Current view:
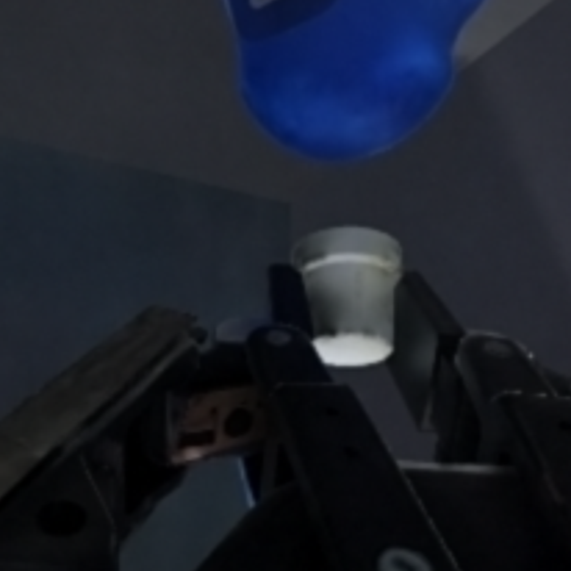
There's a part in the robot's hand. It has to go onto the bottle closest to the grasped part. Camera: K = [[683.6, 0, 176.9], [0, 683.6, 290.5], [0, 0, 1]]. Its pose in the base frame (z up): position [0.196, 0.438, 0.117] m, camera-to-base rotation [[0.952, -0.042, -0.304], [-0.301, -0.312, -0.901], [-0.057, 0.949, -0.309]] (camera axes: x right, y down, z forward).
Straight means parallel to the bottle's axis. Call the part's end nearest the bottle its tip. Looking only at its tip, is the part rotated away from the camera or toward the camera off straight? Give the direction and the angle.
Away from the camera, 7°

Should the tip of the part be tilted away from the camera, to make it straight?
No

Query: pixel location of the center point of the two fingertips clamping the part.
(338, 305)

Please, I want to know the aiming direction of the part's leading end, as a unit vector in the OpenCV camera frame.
[0.08, -0.90, 0.43]

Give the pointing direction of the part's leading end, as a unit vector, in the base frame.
[-0.02, -0.13, -0.99]

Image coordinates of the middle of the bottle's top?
(352, 148)

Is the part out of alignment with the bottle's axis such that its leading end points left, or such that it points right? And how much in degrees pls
0°

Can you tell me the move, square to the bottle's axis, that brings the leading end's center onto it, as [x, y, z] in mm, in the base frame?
[2.2, -0.4, 0.0]

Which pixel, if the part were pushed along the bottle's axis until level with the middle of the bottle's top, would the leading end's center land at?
(342, 148)

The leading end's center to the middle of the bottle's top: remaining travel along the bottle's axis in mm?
28 mm

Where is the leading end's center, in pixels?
(345, 253)

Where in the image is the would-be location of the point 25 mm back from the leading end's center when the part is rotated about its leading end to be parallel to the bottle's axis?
(347, 356)

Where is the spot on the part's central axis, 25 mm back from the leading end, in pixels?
(347, 352)

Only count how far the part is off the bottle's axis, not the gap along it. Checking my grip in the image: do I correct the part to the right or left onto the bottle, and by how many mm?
Right, 2 mm

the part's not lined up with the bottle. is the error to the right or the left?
to the left
